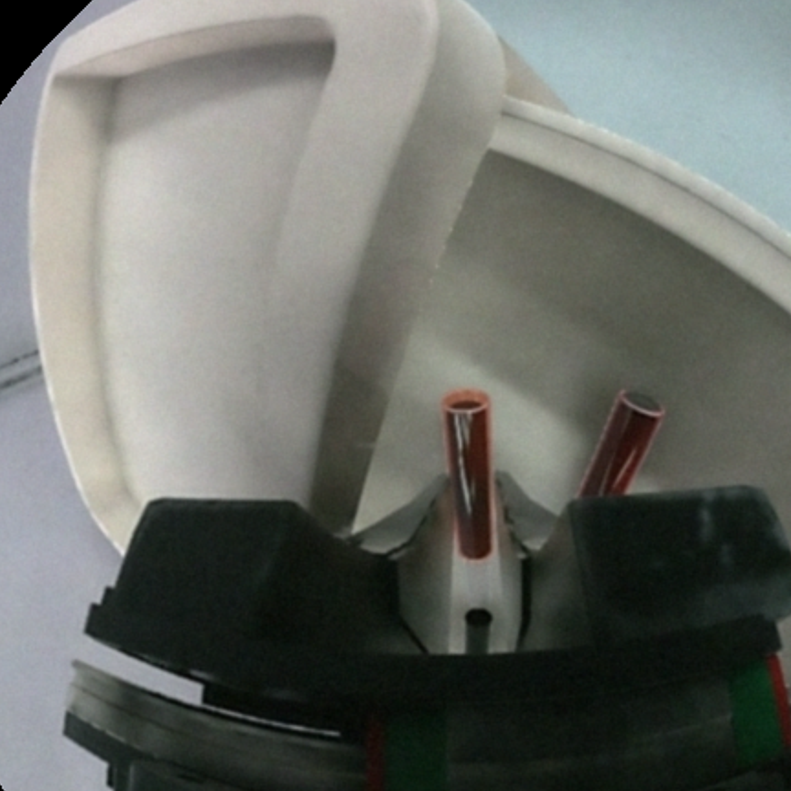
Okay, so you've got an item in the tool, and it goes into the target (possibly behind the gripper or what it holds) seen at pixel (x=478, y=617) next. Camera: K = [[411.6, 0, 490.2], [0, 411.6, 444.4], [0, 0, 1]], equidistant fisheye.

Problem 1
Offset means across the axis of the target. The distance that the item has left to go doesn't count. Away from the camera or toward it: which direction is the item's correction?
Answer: Away from the camera.
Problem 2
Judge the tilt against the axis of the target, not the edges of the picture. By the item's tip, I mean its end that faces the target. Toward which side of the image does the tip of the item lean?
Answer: Right
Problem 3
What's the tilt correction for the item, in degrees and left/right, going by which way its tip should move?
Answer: 4° left
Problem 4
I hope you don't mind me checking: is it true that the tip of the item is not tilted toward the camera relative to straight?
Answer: Yes
